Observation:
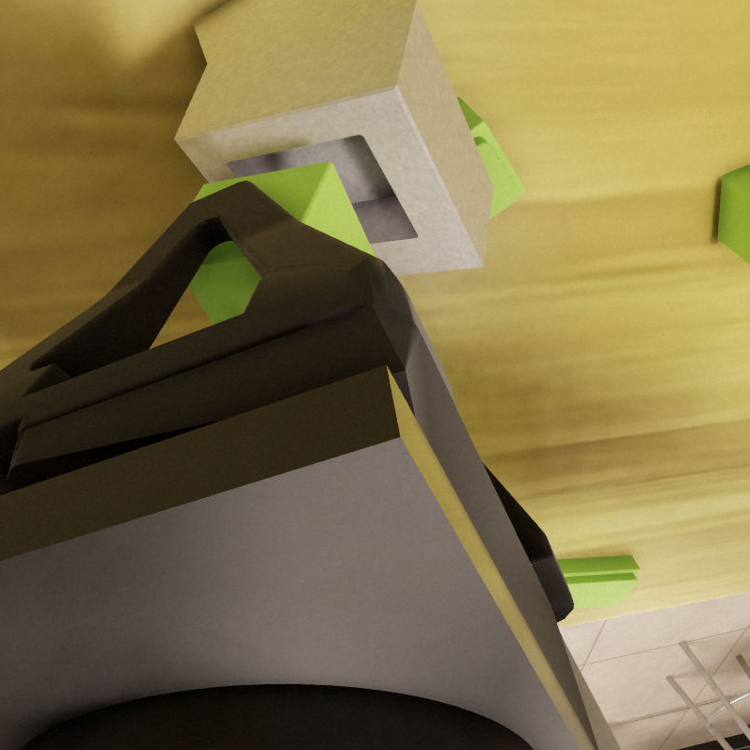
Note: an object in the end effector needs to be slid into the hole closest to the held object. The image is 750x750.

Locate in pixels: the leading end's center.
[294, 230]

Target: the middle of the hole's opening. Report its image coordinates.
[323, 200]

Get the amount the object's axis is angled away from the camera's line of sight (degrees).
46°

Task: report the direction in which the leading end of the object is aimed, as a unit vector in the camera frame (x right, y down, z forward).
[0.34, -0.70, 0.63]

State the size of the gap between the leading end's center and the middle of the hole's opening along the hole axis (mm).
11 mm

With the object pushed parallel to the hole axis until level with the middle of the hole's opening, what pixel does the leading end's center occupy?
[305, 193]

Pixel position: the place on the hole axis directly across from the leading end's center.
[313, 237]

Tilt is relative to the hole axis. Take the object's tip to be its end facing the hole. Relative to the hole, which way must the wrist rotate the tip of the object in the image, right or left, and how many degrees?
Left, 6 degrees

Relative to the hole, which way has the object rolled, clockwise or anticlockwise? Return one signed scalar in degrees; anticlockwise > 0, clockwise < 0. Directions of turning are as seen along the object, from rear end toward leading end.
0

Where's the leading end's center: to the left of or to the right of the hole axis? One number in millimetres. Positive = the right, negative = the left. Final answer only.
-4

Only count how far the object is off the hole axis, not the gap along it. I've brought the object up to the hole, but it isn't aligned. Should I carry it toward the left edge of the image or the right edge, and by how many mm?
The right edge, 4 mm

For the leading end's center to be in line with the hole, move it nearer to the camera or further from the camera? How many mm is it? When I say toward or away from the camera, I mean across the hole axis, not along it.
Further, 1 mm

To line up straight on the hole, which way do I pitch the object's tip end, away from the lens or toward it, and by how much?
Toward the lens, 8°
